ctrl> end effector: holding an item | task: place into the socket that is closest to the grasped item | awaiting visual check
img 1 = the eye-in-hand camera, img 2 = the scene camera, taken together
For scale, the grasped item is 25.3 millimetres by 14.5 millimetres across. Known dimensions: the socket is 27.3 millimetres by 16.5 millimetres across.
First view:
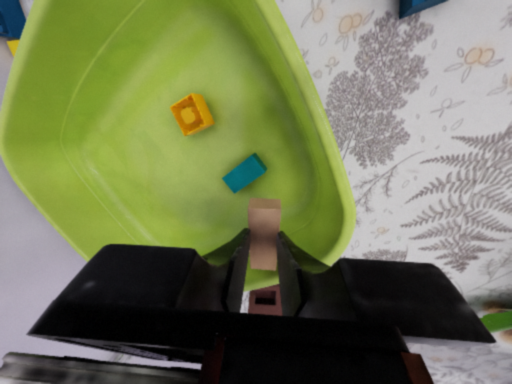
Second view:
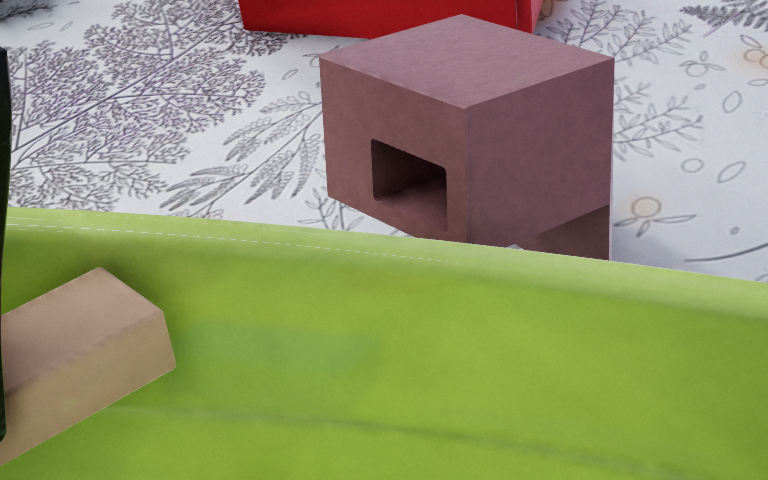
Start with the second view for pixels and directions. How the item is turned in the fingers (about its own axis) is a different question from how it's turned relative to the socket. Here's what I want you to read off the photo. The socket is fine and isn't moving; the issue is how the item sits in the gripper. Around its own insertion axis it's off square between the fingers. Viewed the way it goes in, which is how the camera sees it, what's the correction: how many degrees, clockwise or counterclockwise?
2.2 degrees counterclockwise
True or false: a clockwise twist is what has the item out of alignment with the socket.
True
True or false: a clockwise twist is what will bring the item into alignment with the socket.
False
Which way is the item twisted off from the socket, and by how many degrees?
Clockwise, 2.2°
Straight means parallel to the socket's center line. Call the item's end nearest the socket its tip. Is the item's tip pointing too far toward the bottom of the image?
No
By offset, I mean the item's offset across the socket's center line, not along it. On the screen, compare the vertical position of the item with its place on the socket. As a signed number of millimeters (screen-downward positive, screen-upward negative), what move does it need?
-6.1 mm
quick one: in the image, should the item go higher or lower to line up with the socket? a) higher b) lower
a
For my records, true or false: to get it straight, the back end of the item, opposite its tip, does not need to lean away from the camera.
True
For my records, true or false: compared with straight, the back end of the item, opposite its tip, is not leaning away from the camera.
False
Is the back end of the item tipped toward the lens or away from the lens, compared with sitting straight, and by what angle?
Away from the lens, 3.9°
